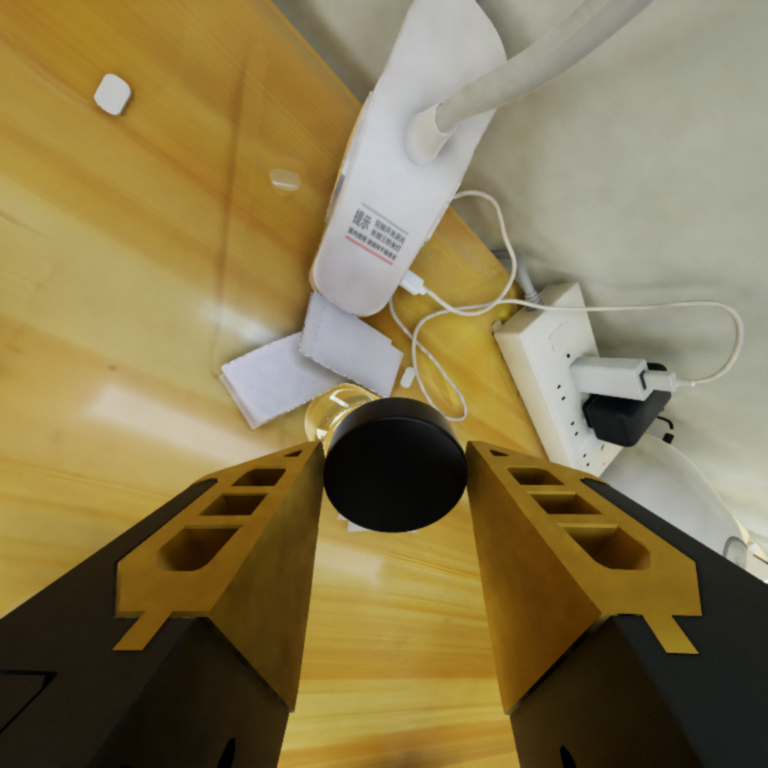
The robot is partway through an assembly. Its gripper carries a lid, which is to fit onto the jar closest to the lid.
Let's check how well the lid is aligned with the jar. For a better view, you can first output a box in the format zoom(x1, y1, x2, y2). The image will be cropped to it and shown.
zoom(300, 340, 550, 590)
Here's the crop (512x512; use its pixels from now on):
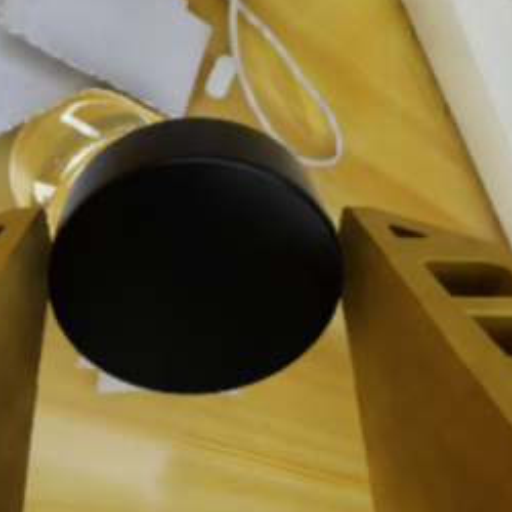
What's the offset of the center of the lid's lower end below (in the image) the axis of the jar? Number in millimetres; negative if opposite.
-9.5
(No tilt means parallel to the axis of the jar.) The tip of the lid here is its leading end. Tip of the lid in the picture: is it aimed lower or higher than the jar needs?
higher
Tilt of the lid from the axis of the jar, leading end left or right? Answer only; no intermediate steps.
Right
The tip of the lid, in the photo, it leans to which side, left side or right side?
right
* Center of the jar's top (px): (143, 225)
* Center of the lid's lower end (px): (191, 235)
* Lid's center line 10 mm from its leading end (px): (195, 274)
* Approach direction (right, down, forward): [-0.39, -0.15, 0.91]
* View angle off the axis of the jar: 31°
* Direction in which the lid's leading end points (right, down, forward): [-0.02, -0.40, 0.92]
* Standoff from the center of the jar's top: 27.7 mm
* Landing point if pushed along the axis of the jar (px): (140, 188)
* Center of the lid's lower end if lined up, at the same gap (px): (194, 282)
